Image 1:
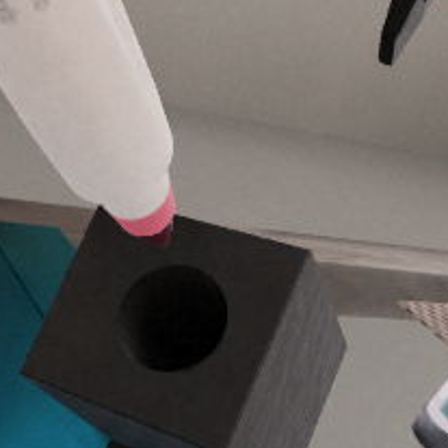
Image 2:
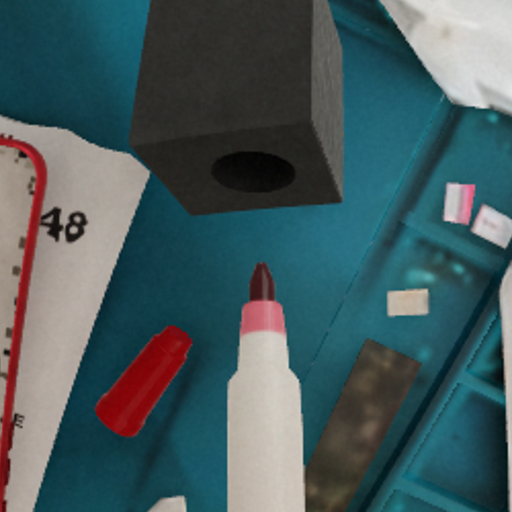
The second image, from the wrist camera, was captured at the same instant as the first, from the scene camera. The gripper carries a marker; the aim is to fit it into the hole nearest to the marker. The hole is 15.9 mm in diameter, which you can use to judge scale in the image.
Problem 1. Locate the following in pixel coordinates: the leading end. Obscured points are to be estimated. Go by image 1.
(162, 240)

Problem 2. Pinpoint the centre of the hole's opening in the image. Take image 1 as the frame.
(170, 317)

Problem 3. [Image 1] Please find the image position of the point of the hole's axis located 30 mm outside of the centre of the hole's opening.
(98, 226)

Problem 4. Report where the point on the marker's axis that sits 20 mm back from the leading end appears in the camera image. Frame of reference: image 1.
(120, 161)

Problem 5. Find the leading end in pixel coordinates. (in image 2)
(261, 262)

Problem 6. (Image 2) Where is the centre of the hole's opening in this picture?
(253, 173)

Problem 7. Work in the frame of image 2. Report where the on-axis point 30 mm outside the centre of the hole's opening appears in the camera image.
(245, 321)

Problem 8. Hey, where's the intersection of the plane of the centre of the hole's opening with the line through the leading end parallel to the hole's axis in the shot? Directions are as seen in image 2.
(266, 161)

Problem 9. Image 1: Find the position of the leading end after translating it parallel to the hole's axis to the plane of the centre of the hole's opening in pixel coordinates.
(204, 301)

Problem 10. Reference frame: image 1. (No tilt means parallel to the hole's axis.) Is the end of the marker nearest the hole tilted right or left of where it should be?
left

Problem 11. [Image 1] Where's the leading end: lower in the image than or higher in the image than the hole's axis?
Higher

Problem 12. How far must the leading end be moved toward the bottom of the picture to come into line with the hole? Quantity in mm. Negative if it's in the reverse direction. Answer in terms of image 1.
+1.6

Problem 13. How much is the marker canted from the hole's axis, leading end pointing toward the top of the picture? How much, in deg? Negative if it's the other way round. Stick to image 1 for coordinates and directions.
+1

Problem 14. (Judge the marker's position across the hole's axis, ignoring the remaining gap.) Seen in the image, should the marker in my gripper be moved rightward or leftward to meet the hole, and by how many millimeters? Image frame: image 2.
Leftward, 2.3 mm

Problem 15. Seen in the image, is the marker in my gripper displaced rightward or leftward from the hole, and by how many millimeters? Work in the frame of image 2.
Rightward, 2.3 mm
